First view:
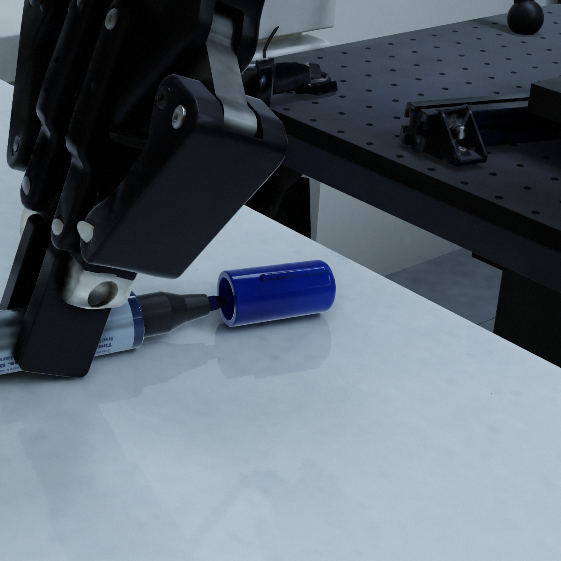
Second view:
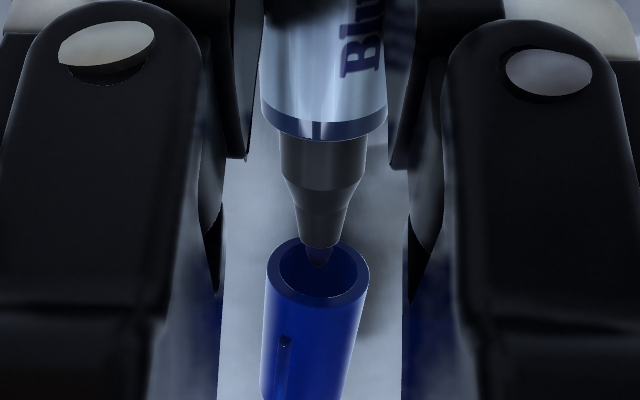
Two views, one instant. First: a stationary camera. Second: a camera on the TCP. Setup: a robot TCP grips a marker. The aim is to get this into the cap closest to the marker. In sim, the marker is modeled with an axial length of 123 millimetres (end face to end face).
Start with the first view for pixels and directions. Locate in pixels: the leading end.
x=226, y=300
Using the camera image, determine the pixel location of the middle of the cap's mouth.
x=226, y=298
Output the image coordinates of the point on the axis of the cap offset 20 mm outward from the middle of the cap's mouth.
x=165, y=307
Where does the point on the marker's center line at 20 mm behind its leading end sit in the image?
x=166, y=311
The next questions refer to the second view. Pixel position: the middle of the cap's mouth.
x=318, y=268
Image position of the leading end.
x=318, y=265
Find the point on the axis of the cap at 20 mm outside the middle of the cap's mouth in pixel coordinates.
x=332, y=174
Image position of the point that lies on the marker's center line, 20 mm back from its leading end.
x=322, y=170
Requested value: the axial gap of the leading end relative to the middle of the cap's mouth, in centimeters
0.01
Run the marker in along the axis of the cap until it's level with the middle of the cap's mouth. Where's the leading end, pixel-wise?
x=318, y=266
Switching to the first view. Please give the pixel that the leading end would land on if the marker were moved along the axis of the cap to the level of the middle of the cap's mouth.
x=226, y=300
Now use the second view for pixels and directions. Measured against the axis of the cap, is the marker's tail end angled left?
yes
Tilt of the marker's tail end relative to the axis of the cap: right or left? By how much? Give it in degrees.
5° left
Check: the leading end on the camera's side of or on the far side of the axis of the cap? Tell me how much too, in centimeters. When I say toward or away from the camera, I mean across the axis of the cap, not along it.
0.06 cm to the far side
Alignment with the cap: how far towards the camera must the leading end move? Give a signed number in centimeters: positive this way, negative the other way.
+0.06
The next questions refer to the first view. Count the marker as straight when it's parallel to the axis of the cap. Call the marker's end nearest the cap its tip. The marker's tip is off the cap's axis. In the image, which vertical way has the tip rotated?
Up
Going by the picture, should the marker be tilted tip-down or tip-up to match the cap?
tip-down
